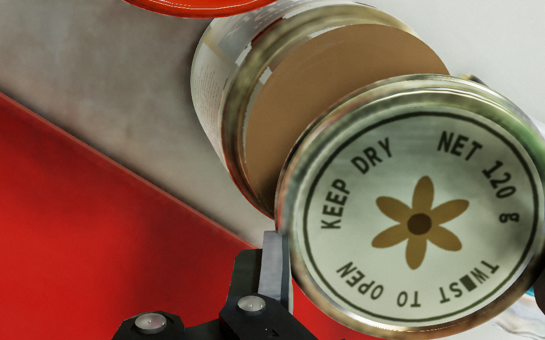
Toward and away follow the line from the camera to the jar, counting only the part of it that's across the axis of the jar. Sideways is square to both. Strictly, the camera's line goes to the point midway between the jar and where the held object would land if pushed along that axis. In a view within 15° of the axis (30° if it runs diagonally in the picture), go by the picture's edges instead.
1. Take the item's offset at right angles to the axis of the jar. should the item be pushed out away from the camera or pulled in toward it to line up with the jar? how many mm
pulled in toward the camera, 13.2 mm
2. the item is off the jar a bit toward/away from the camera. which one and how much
away, 13.2 mm
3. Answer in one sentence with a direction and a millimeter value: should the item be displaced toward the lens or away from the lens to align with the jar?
It should be displaced 13.2 mm toward the lens.
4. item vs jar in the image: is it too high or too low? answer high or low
low
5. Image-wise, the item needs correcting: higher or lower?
Higher
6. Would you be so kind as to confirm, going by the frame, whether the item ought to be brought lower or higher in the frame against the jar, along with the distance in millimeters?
Higher, 5.1 mm
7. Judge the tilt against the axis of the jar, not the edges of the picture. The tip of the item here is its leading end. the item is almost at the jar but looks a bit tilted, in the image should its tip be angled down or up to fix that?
its tip should be angled down.
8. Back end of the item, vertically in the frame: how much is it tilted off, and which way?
10°, down
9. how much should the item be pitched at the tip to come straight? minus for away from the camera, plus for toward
+13°
